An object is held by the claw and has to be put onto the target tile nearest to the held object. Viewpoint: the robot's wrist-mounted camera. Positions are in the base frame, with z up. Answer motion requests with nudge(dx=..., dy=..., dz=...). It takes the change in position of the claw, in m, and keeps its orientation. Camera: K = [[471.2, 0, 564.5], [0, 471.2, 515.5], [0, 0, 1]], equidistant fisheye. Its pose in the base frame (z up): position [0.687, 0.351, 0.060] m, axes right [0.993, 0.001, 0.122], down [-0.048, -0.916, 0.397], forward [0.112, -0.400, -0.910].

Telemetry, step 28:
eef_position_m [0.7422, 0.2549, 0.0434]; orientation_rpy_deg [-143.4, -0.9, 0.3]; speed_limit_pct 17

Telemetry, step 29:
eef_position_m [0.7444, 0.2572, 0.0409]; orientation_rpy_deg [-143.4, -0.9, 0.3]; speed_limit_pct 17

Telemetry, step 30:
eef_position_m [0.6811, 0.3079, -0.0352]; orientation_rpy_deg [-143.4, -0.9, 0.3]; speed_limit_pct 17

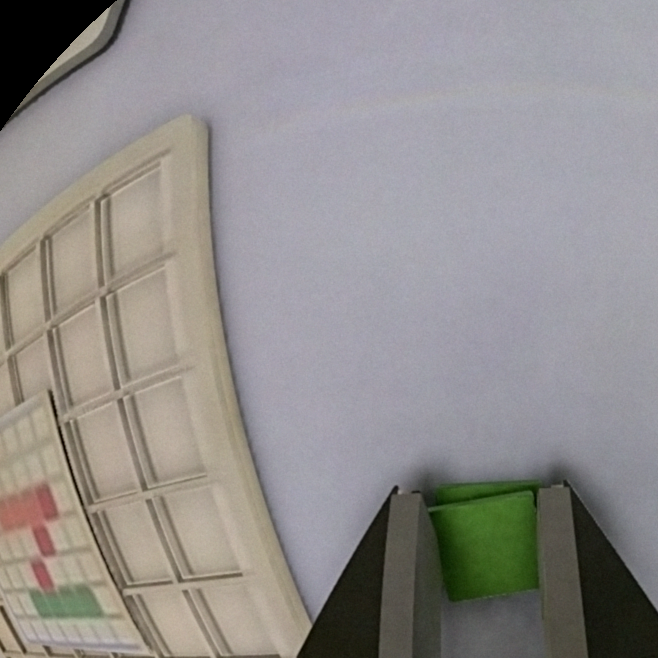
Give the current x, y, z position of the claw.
[0.6811, 0.3079, -0.0352]
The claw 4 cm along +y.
nudge(dx=0.0000, dy=0.0400, dz=0.0000)
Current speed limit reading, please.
17%
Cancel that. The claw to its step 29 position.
nudge(dx=0.0633, dy=-0.0507, dz=0.0761)
